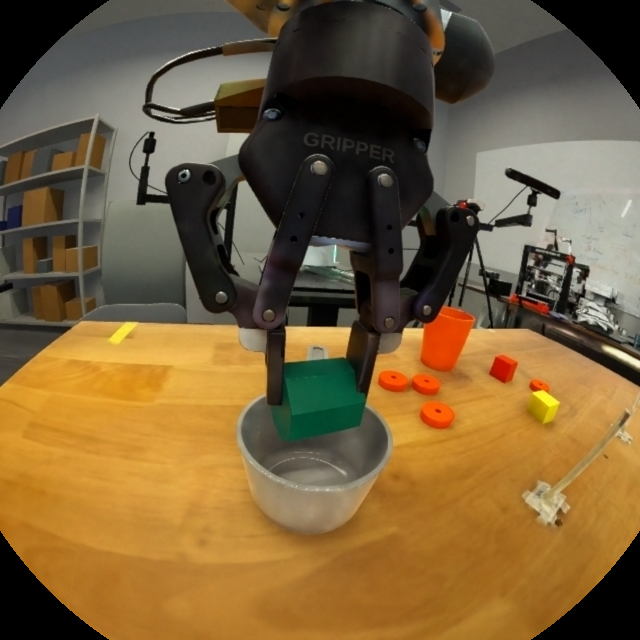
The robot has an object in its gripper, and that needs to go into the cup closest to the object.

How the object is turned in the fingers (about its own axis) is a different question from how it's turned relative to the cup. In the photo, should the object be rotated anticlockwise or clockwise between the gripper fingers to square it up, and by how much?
It should be rotated 13° clockwise between the fingers.

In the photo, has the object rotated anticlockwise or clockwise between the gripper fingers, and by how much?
It has rotated 13° anticlockwise between the fingers.

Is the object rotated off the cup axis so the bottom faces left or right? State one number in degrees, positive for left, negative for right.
0

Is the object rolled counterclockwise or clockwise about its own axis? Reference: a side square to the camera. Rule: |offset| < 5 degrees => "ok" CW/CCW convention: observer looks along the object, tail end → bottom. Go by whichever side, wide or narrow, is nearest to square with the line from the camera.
Counterclockwise

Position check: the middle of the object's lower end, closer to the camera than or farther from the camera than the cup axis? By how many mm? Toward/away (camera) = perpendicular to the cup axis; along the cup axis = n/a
0.6 mm closer

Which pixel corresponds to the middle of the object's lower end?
(310, 425)

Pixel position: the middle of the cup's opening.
(315, 427)

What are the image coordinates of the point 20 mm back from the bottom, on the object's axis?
(313, 396)

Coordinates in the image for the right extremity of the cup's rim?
(387, 434)

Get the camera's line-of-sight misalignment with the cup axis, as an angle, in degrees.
49

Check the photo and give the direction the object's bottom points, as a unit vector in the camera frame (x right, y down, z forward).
[-0.12, 0.95, 0.31]

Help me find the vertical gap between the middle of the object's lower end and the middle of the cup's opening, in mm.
1.2

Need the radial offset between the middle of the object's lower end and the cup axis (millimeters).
3.3
